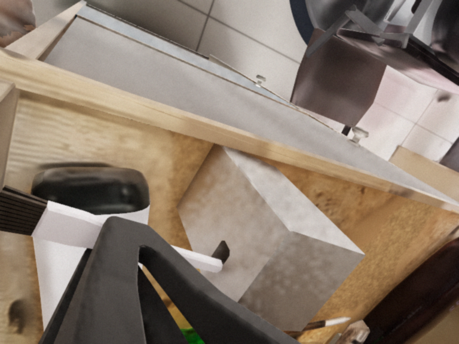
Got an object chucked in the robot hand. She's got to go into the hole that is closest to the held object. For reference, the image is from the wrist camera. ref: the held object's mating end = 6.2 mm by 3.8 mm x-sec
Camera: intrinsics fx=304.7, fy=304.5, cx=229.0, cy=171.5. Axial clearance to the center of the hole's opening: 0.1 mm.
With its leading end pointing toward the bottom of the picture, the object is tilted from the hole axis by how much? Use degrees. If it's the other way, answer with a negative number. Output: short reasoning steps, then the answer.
Leading end at x=220, y=267
50 mm back along its center line: x=87, y=231
If it were straight, that would be at x=84, y=240
The difference has a component of 9.0 px toward the top of the picture
At about 3.58 px/mm, that's 9.0 / 3.58 = 2.5 mm
Its tail end leans asin(2.5 / 50) = 3° that way, so its leading end points toward the bottom of the picture
=> 3

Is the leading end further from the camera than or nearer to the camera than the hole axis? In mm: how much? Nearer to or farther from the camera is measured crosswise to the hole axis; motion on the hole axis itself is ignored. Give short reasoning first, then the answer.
Leading end at x=220, y=267, hole at x=219, y=256
Gap along the axis ≈ 0.1 mm
Pushed straight in, it lands at x=220, y=267
Its miss has a component of 3.1 px nearer to the camera
Scale that way ≈ 1.52 px/mm
Offset = 3.1 / 1.52 = 2.0 mm
=> Nearer, 2.0 mm

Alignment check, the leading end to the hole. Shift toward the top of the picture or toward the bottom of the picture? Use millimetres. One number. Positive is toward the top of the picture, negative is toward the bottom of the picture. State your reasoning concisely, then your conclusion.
Leading end at x=220, y=267, hole at x=219, y=256
Gap along the axis ≈ 0.1 mm
Pushed straight in, it lands at x=220, y=267
Its miss has a component of 10.5 px toward the bottom of the picture
Scale that way ≈ 2.71 px/mm
Offset = 10.5 / 2.71 = 3.9 mm
=> 3.9

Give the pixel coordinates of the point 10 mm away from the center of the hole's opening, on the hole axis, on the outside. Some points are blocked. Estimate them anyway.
x=198, y=251

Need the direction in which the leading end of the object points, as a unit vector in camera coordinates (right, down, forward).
[0.77, 0.37, 0.52]
